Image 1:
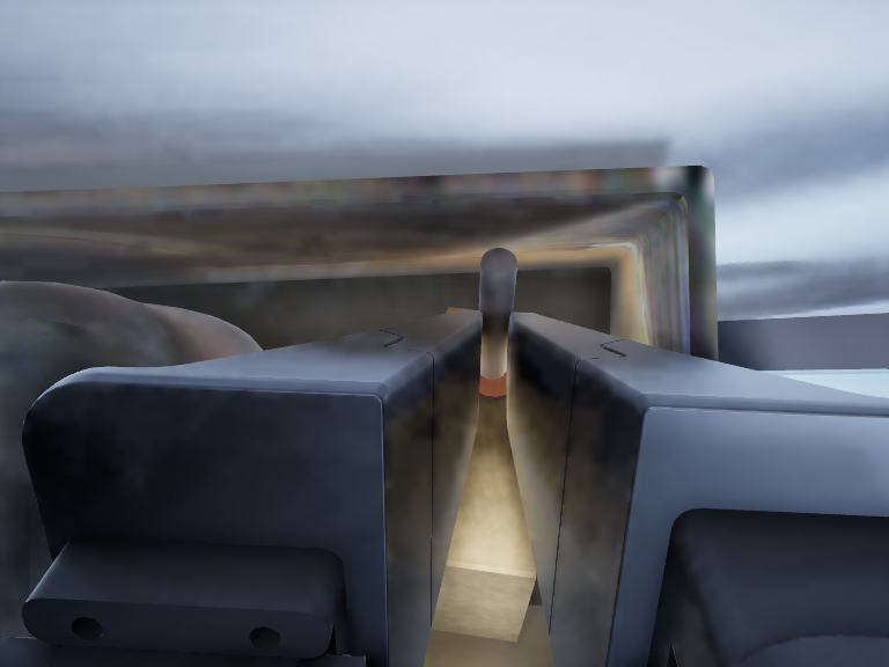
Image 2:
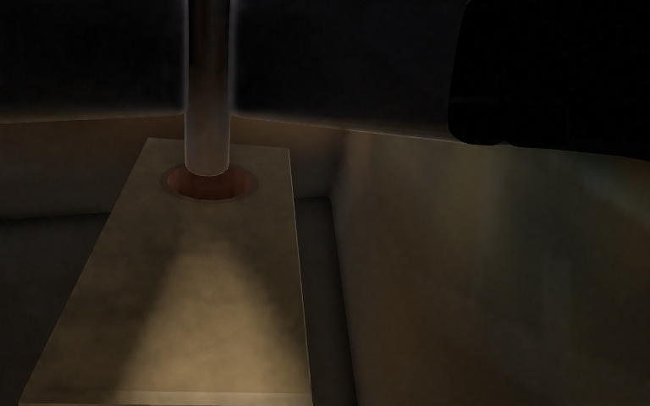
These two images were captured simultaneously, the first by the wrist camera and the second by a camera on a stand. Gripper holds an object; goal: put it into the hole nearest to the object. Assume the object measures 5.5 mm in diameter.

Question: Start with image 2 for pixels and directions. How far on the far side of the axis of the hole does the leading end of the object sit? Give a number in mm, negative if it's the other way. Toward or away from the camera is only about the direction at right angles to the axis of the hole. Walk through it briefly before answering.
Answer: Image 2: leading end at (207, 167), hole at (210, 180)
Image 1: leading end at (491, 367), hole at (493, 371)
Let g be the gap along the axis, d the offset away from image 2's camera, and s the offset to the right in image 2
s ≈ -0.4 mm
In image 2 it looks 1.7 mm out along the axis: 0.9 g + 0.44 d = 1.7
In image 1 it looks 0.6 mm out along the axis: 0.52 g + 0.85 d + 0.04 s = 0.6
Solving: g = 2.2 mm, d = -0.6 mm
=> -0.6
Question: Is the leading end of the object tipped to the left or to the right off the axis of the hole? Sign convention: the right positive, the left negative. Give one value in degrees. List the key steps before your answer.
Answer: Leading end at (207, 167)
20 mm back along its center line: (208, 9)
If it were straight, that would be at (211, 8)
The difference has a component of 2.2 px to the left
At about 9.08 px/mm, that's 2.2 / 9.08 = 0.2 mm
Its rear end leans asin(0.2 / 20) = 1° that way, so its leading end points to the right
=> 1
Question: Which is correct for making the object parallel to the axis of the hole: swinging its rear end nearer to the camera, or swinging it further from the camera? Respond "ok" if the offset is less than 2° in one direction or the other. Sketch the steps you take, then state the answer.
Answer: Leading end at (207, 167)
20 mm back along its center line: (208, 9)
If it were straight, that would be at (211, 8)
The difference has a component of 1.4 px nearer to the camera
At about 1.59 px/mm, that's 1.4 / 1.59 = 0.9 mm
Its rear end leans asin(0.9 / 20) = 3° that way, so its leading end points further from the camera
=> further
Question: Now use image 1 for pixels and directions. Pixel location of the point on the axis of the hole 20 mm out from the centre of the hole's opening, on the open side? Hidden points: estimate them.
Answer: (499, 308)
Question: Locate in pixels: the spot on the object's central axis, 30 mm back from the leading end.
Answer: (498, 271)
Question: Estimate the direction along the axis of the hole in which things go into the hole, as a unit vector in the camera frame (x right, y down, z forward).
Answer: [0.00, 0.56, 0.83]
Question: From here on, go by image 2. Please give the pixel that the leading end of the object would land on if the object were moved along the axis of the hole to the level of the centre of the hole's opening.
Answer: (206, 182)
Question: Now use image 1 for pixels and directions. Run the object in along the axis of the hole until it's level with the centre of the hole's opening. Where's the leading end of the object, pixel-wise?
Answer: (491, 373)
